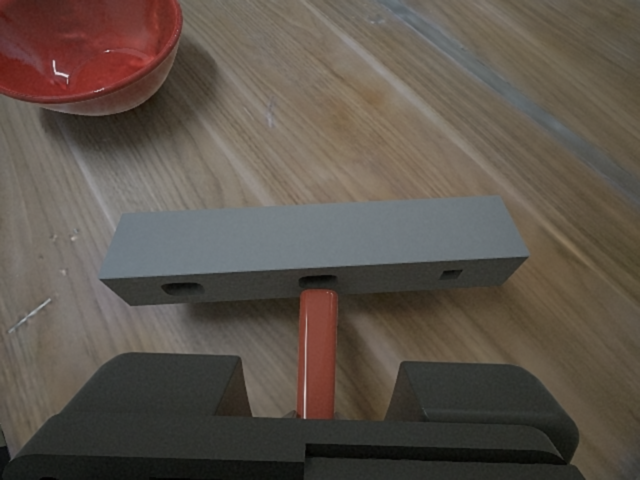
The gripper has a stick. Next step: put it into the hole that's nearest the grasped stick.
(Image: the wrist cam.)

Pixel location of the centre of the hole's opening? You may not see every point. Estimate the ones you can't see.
(318, 282)

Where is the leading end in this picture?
(319, 291)

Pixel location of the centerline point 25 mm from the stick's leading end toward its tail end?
(317, 337)

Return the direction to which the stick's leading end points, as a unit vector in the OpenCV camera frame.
[0.03, -0.82, 0.58]

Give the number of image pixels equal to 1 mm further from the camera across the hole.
0.9

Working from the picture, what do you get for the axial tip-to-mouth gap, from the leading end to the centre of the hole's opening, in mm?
4

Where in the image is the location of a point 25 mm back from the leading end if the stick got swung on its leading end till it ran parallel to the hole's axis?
(322, 337)

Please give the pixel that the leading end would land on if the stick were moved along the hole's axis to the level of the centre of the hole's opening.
(318, 285)

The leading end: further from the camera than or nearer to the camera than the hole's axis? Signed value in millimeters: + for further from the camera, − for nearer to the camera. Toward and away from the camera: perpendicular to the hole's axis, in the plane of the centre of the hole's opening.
4

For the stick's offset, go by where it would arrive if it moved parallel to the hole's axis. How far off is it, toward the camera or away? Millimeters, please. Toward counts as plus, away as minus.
-4 mm

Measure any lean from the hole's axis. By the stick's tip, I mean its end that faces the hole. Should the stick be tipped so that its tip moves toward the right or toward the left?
Its tip should move toward the left.

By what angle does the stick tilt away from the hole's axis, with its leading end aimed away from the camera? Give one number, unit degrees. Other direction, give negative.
0
